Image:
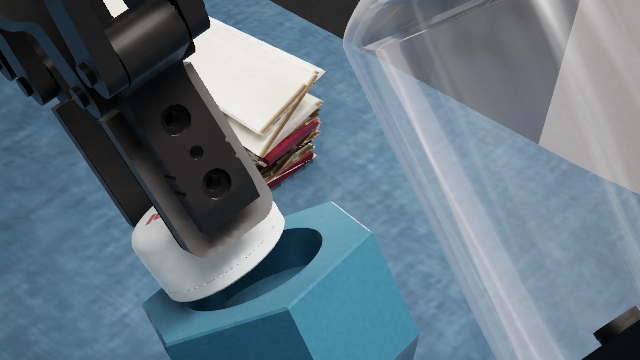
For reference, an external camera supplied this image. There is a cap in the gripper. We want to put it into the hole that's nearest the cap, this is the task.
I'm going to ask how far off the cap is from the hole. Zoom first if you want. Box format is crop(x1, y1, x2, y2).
crop(70, 20, 410, 360)
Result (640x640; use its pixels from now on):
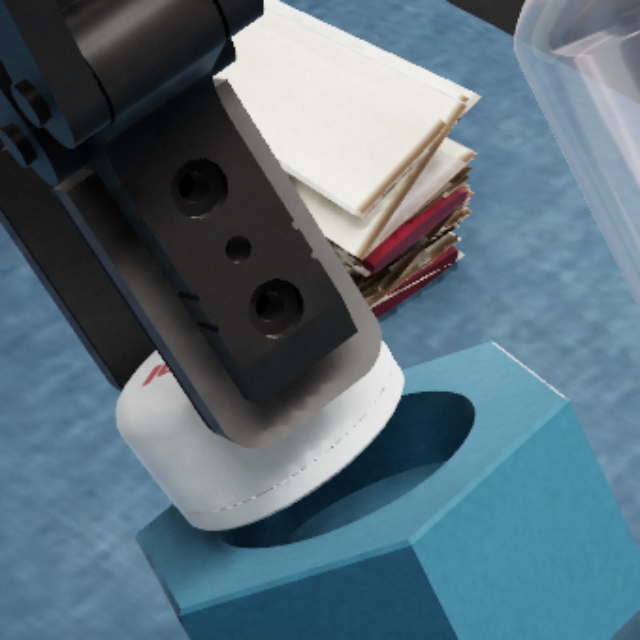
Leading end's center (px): (296, 449)
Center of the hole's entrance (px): (343, 467)
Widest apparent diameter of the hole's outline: 286 px
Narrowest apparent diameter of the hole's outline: 102 px
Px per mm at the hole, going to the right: 8.3
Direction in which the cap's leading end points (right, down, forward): [0.53, 0.79, 0.32]
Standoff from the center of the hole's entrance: 3.0 mm
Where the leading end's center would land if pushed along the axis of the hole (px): (306, 470)
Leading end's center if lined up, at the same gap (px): (333, 446)
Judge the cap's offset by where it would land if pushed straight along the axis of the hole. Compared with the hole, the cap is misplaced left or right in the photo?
Left
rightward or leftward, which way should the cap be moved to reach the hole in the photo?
rightward
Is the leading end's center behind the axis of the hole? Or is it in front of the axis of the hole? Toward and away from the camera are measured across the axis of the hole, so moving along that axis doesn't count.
Behind
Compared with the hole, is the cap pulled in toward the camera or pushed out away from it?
Pushed out
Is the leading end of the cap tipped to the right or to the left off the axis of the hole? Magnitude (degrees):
8° right
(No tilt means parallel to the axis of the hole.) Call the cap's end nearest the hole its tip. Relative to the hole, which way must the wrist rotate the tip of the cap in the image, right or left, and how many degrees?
Left, 8 degrees
